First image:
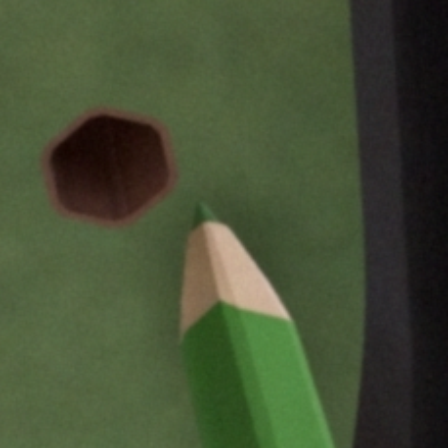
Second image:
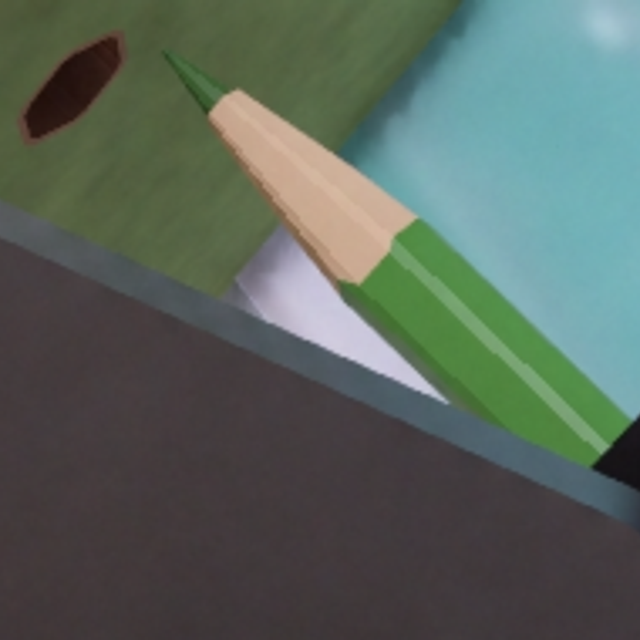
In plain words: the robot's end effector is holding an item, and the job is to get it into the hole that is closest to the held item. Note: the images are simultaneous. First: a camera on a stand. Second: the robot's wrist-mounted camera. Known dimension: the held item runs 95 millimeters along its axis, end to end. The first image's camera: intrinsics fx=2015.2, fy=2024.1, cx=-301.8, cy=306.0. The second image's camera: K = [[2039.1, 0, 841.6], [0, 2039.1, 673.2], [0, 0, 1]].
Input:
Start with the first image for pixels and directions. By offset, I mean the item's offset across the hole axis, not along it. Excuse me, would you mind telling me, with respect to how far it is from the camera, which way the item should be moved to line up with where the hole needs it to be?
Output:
Nearer the camera
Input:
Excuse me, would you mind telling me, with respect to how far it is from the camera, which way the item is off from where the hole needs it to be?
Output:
Too far from the camera
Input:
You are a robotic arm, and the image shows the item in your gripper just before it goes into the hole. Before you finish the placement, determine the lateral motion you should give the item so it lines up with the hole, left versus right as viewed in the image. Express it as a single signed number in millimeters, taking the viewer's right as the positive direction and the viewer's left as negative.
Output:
-5.8 mm
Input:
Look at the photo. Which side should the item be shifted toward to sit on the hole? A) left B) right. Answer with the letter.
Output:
A
